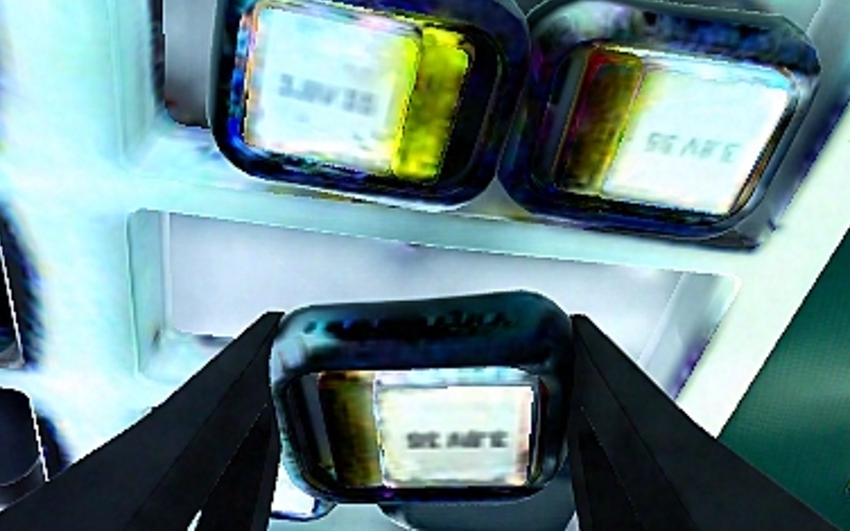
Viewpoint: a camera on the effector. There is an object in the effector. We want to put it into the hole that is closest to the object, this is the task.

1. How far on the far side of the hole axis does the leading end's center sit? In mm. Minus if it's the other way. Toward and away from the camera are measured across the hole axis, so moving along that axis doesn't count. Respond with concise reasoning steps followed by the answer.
Leading end at (419, 369), hole at (420, 335)
Gap along the axis ≈ 17.8 mm
Pushed straight in, it lands at (421, 298)
Its miss has a component of 37.7 px nearer to the camera
Scale that way ≈ 3.58 px/mm
Offset = 37.7 / 3.58 = 10.5 mm
Answer: -10.5

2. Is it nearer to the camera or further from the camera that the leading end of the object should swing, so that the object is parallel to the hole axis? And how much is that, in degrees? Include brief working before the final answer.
Leading end at (419, 369)
10 mm back along its center line: (418, 418)
If it were straight, that would be at (419, 419)
The difference has a component of 1.0 px nearer to the camera
At about 3.95 px/mm, that's 1.0 / 3.95 = 0.3 mm
Its back end leans asin(0.3 / 10) = 2° that way, so its leading end points further from the camera
Answer: nearer, 2°

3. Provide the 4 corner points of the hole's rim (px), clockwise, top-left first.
(115, 205), (741, 278), (656, 436), (139, 386)

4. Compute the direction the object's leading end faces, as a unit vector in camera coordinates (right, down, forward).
[0.02, -0.52, 0.85]

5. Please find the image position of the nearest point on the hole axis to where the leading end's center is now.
(419, 408)

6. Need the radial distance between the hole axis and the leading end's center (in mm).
10.5 mm
